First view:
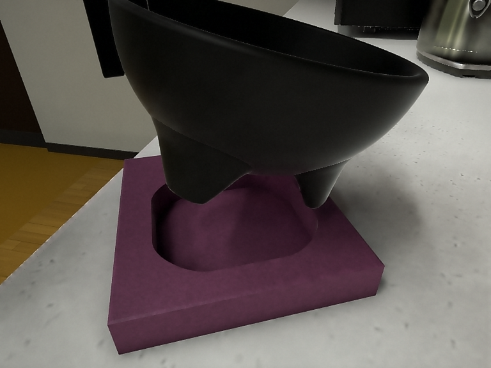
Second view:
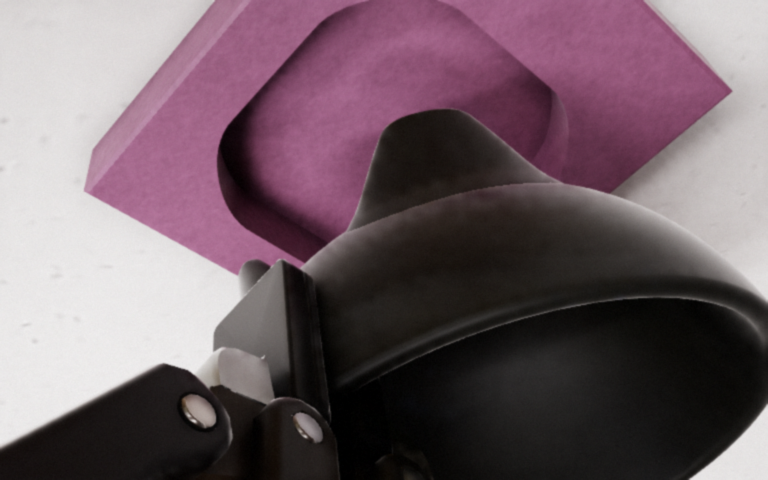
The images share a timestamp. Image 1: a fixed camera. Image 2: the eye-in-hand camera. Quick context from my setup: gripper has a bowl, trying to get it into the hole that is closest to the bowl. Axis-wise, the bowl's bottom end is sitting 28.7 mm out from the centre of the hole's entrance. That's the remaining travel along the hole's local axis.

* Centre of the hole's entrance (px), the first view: [230, 207]
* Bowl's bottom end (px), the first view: [239, 162]
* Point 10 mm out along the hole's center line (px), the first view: [230, 192]
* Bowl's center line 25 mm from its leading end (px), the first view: [251, 115]
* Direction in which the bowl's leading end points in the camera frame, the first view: [-0.23, 0.83, 0.51]
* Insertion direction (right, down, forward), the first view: [0.01, 0.84, 0.55]
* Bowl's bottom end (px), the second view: [418, 245]
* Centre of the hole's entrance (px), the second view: [395, 162]
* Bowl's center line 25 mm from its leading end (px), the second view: [450, 326]
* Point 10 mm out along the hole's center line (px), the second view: [400, 184]
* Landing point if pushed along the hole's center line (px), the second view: [402, 177]
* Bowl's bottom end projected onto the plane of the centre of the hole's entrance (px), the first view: [240, 209]
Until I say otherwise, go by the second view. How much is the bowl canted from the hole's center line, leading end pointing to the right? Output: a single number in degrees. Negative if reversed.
-6
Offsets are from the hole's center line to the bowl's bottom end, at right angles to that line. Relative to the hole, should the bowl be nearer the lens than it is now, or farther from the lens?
Nearer
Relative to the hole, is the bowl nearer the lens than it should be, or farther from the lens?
Farther
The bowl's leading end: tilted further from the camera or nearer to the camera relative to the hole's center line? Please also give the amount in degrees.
12° nearer
